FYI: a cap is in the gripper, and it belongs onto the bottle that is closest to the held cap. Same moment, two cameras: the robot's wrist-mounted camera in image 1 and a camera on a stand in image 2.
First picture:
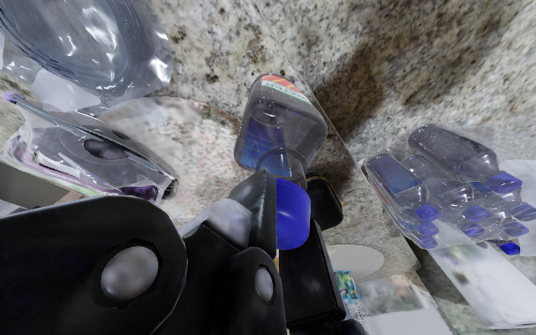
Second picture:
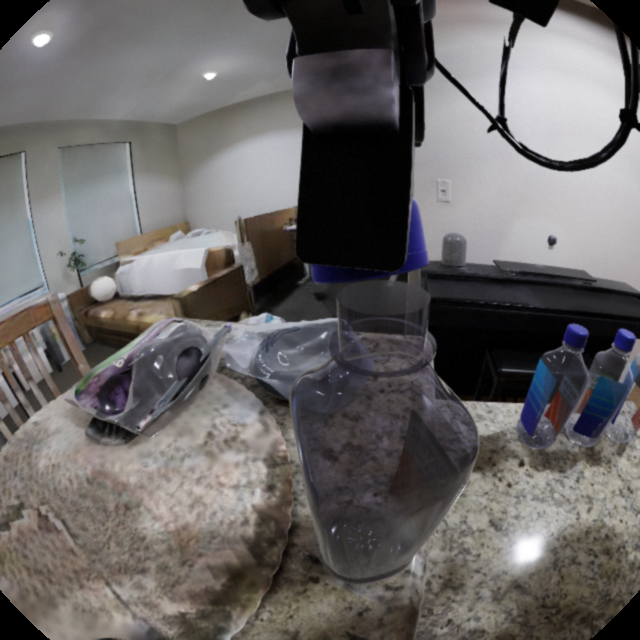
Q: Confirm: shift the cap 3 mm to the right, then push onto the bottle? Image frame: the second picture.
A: Not yet. Tilt the cap's back end 9 degrees to the right and 11 degrees nearer to the camera, pivoting on its leading end. Then make that move, and push it straight on.
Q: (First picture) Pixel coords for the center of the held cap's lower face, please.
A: (279, 200)
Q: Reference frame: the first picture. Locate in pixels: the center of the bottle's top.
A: (283, 188)
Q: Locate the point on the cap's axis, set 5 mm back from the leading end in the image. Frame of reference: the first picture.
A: (277, 208)
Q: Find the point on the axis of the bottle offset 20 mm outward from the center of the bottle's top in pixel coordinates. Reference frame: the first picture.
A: (287, 222)
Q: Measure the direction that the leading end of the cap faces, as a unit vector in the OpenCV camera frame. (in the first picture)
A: [0.23, -0.59, 0.77]
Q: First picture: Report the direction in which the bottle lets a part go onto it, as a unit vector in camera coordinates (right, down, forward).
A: [-0.01, -0.62, 0.78]
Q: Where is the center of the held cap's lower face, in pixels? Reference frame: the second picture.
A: (371, 272)
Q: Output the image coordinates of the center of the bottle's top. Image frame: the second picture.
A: (383, 294)
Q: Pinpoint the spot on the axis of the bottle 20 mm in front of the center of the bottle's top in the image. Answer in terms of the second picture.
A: (383, 220)
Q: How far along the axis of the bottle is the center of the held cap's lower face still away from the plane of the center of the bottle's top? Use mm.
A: 6 mm
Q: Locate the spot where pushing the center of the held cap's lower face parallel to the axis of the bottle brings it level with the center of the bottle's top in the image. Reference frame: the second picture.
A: (371, 294)
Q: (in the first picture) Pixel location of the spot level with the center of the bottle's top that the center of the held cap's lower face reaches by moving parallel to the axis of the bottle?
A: (278, 191)
